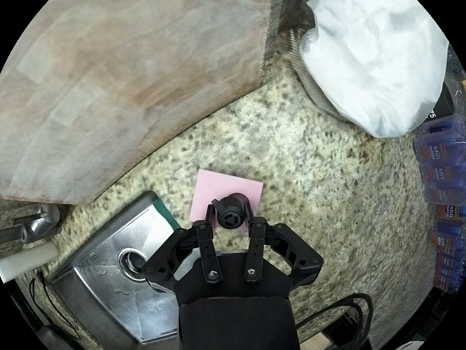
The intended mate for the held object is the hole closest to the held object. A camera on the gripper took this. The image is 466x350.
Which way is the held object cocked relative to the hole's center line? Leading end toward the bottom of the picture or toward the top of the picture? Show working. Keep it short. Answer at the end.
Leading end at (229, 207)
30 mm back along its center line: (231, 219)
If it were straight, that would be at (230, 212)
The difference has a component of 7.1 px toward the bottom of the picture
At about 0.92 px/mm, that's 7.1 / 0.92 = 7.7 mm
Its rear end leans asin(7.7 / 30) = 15° that way, so its leading end points toward the top of the picture
So: Up

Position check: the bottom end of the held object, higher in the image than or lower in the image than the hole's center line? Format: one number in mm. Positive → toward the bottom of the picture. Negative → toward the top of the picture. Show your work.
Leading end at (229, 207), hole at (237, 205)
Gap along the axis ≈ 5.7 mm
Pushed straight in, it lands at (229, 207)
Its miss has a component of 1.8 px toward the bottom of the picture
Scale that way ≈ 0.79 px/mm
Offset = 1.8 / 0.79 = 2.3 mm
So: 2.3

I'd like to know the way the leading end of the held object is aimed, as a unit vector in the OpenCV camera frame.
[-0.08, -0.25, 0.97]

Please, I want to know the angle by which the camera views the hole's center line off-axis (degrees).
10°

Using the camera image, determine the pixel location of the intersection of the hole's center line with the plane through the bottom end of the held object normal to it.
(237, 205)
